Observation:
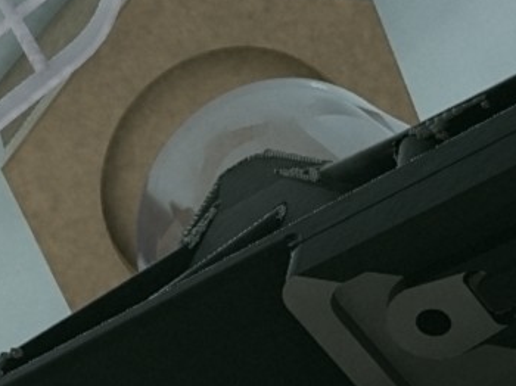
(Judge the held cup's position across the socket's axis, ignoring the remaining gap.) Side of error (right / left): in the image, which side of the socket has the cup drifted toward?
Right
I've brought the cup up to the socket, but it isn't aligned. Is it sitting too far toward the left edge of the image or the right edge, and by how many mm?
The right edge, 4 mm
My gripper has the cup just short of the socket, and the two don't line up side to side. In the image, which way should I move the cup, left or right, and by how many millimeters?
Left, 4 mm
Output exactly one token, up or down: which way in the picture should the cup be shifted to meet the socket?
up
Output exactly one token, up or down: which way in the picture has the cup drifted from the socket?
down
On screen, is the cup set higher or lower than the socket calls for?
lower
